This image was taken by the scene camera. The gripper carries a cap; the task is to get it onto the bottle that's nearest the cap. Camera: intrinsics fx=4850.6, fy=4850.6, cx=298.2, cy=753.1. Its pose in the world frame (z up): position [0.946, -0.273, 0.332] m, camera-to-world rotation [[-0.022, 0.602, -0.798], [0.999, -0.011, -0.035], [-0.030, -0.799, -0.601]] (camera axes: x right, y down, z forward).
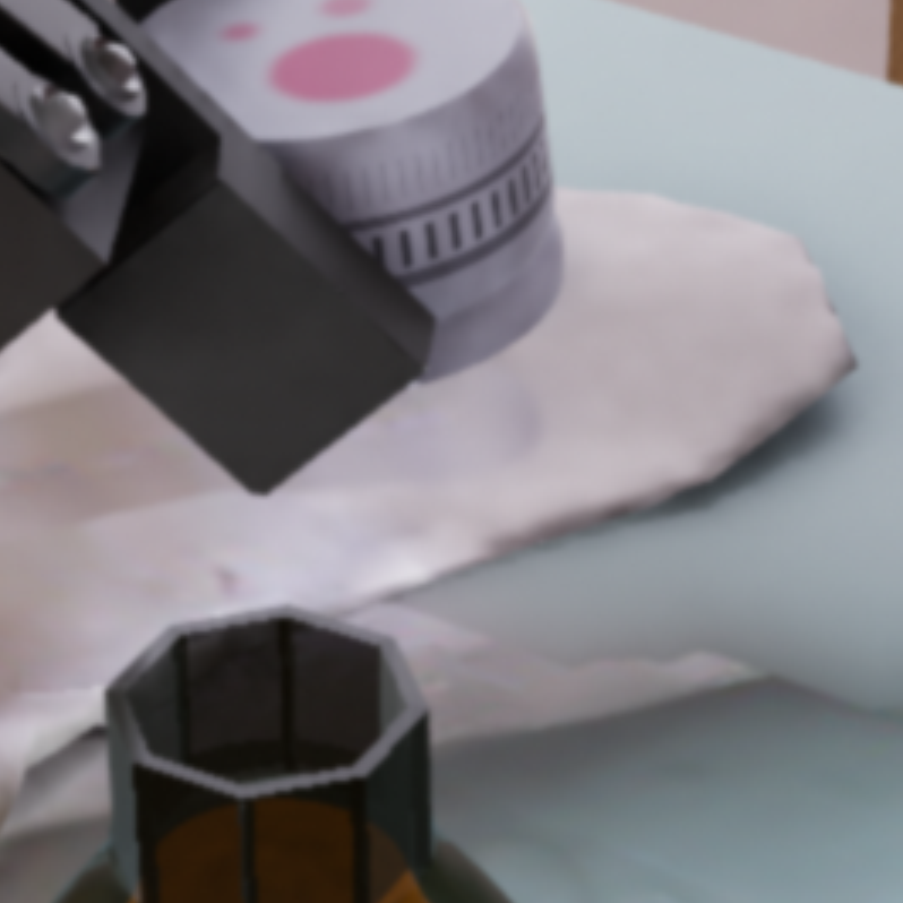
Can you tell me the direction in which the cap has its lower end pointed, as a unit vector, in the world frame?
[0.03, 0.09, -0.99]

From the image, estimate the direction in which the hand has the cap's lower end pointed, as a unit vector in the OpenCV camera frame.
[0.12, 0.81, 0.57]

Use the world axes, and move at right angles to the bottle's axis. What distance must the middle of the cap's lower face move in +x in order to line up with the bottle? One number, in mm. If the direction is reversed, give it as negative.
-2.7

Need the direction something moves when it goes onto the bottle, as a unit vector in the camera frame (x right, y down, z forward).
[0.03, 0.80, 0.60]

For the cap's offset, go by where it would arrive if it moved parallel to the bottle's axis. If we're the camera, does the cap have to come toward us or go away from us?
away from us

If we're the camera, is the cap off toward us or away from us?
toward us

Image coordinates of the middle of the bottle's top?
[263, 699]

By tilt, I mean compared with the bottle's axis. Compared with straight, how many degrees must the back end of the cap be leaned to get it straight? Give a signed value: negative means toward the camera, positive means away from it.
-2°

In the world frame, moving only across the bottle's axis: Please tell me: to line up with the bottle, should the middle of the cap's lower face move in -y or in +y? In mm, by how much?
7.2 mm -y

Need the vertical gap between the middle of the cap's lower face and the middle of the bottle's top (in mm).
36.4

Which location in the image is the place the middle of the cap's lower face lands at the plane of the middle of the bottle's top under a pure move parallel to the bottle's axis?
[362, 720]

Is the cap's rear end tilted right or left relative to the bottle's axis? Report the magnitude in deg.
5 deg left

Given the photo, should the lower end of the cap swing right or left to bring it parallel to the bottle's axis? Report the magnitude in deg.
5 deg left

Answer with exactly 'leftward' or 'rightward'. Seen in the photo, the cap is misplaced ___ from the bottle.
rightward

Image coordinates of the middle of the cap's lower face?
[350, 288]

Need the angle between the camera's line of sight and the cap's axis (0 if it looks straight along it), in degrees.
61

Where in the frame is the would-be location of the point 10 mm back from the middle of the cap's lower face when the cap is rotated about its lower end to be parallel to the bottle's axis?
[347, 159]

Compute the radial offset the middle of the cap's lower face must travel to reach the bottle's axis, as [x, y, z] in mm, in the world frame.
[-2.7, -7.2, 0.0]

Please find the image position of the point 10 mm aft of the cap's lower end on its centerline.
[333, 157]
